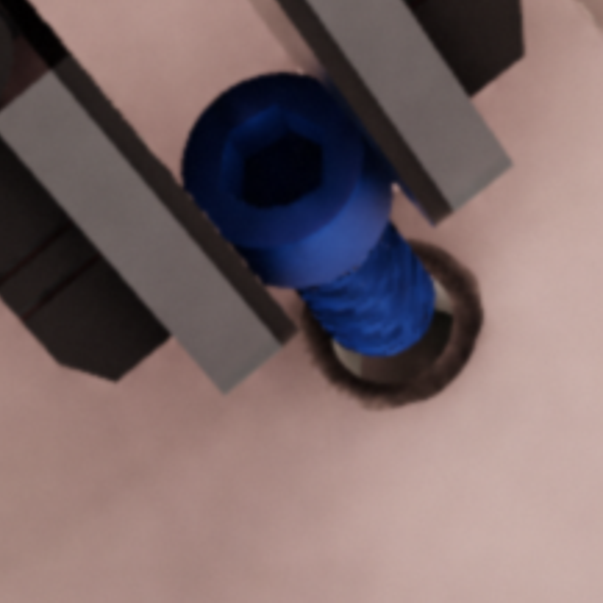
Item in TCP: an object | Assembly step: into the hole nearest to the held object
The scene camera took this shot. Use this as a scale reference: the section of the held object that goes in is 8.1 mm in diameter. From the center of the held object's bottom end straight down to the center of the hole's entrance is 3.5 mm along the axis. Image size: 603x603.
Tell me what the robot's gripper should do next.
Tilt the object's upper end 2.1° to the right, pivoting on its bottom. Then slide it straight in.
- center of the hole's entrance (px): (391, 323)
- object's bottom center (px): (378, 303)
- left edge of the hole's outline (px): (329, 327)
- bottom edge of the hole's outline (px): (391, 383)
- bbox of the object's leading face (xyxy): [322, 248, 435, 358]
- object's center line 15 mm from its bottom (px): (322, 228)
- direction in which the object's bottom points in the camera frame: [0.26, 0.32, 0.91]
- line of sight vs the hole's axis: 22.6°
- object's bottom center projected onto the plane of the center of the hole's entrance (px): (389, 319)
